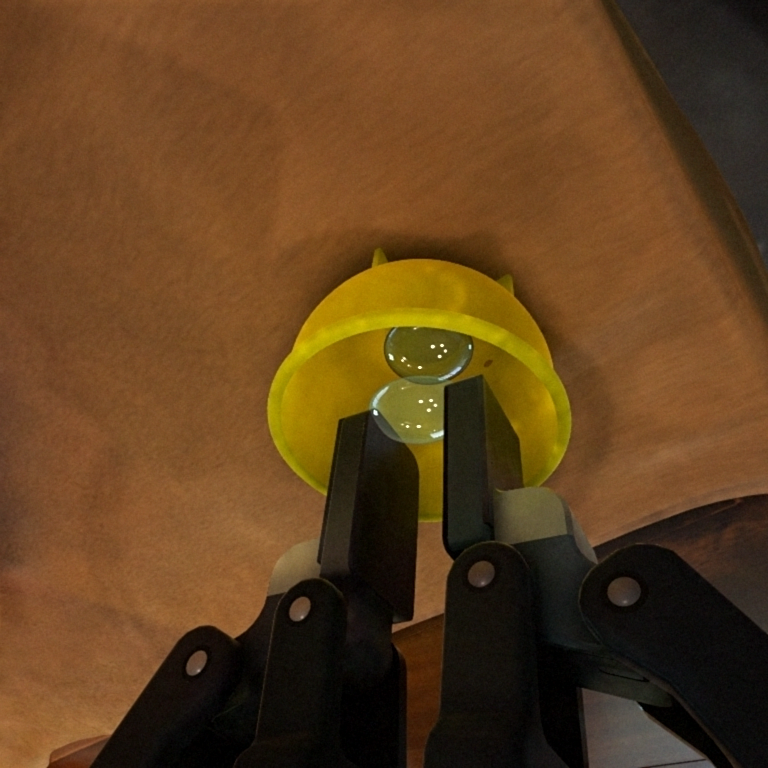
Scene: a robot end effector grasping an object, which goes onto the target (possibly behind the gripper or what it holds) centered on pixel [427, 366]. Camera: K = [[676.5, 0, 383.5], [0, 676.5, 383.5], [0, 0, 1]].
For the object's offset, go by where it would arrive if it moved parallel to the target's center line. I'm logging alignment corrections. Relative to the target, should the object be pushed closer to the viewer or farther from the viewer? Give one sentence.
It should be pushed farther from the viewer.
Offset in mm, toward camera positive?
4.3 mm
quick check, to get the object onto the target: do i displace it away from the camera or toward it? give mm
away from the camera, 4.3 mm
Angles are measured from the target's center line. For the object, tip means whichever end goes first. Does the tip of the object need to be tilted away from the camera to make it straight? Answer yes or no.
yes
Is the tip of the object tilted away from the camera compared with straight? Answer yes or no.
no
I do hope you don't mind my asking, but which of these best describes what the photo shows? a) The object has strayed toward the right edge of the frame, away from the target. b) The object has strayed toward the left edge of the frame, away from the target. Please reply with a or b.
b
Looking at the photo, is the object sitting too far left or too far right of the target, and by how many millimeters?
Too far left, 1.2 mm
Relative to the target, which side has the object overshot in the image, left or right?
Left
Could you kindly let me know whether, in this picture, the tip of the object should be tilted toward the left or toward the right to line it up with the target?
The tip should be tilted toward the right.
